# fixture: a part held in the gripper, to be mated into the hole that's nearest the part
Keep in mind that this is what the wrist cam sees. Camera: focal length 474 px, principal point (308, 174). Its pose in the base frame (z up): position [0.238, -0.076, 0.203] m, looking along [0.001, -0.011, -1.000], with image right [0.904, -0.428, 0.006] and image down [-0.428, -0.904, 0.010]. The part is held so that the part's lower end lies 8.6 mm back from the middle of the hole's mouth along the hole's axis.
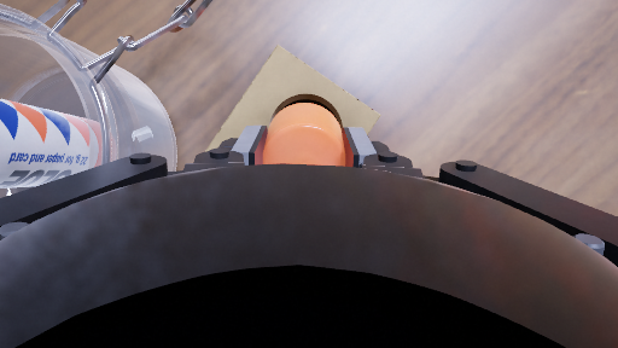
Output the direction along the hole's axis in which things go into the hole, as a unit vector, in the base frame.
[0.00, 0.00, -1.00]

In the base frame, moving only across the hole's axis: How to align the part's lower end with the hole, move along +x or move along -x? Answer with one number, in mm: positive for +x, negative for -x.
2

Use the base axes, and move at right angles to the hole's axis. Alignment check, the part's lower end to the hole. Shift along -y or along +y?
+y

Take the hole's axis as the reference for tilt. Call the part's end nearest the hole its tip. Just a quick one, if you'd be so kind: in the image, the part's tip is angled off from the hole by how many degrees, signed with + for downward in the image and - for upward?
-22°

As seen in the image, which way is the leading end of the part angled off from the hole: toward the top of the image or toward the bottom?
top

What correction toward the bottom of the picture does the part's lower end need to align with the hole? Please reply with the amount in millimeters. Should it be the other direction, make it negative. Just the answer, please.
-4

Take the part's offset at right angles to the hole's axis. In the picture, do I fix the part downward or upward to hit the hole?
Fix it upward in the picture.

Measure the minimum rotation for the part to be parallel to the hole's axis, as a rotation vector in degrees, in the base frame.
[-20, 10, 0]

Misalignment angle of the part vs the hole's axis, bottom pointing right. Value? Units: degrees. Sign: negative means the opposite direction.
0

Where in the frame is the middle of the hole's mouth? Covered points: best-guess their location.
(305, 130)

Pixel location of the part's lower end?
(304, 139)

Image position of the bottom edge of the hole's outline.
(305, 167)

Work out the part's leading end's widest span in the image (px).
75 px

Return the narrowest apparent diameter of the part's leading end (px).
71 px

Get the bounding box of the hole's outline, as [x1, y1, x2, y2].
[268, 93, 342, 167]

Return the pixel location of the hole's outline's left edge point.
(268, 130)

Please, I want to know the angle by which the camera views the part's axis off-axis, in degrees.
19°

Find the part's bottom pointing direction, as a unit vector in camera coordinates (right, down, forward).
[0.00, -0.39, 0.92]

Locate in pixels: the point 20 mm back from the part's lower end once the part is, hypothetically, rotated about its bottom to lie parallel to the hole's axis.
(304, 135)
